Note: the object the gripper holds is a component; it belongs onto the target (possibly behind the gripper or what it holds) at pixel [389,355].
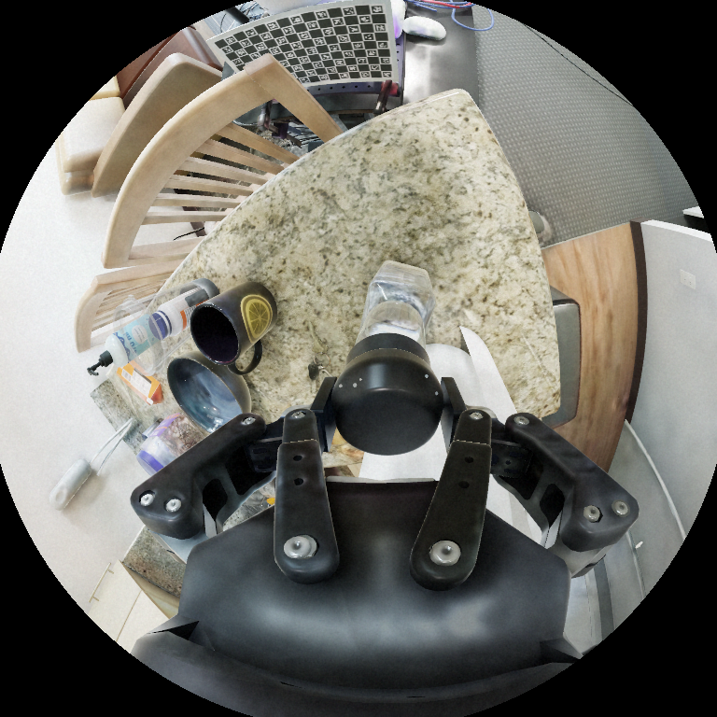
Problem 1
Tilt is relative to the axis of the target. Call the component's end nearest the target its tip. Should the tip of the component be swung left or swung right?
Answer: It should be swung right.
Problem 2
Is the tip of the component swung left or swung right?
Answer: It's swung left.
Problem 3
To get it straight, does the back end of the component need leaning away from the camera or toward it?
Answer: Toward the camera
